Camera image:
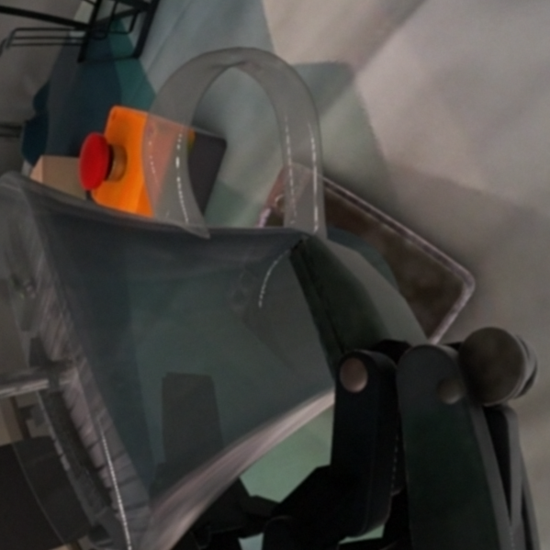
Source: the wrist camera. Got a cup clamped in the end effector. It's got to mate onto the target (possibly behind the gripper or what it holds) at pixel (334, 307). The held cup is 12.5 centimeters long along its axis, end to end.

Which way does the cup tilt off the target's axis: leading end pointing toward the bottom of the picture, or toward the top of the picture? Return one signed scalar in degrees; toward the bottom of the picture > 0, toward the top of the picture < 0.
-1
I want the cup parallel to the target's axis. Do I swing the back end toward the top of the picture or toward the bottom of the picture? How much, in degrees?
1 degree up
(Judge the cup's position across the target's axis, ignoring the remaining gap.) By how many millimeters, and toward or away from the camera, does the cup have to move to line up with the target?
12 mm away from the camera.
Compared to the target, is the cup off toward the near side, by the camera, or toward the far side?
Toward the near side, 12 mm.
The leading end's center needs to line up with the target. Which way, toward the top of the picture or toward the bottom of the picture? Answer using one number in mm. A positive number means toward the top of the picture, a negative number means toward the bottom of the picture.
-1
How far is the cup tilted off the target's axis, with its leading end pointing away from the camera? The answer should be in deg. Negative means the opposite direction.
+1
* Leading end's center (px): (325,308)
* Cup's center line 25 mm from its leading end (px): (294,318)
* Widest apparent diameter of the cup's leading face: 159 px
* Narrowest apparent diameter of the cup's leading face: 137 px
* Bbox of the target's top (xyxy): [238, 177, 471, 433]
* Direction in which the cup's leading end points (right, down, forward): [0.65, -0.10, 0.76]
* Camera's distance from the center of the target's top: 19.1 cm
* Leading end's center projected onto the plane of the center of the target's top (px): (353,300)
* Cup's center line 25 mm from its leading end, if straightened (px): (293,318)
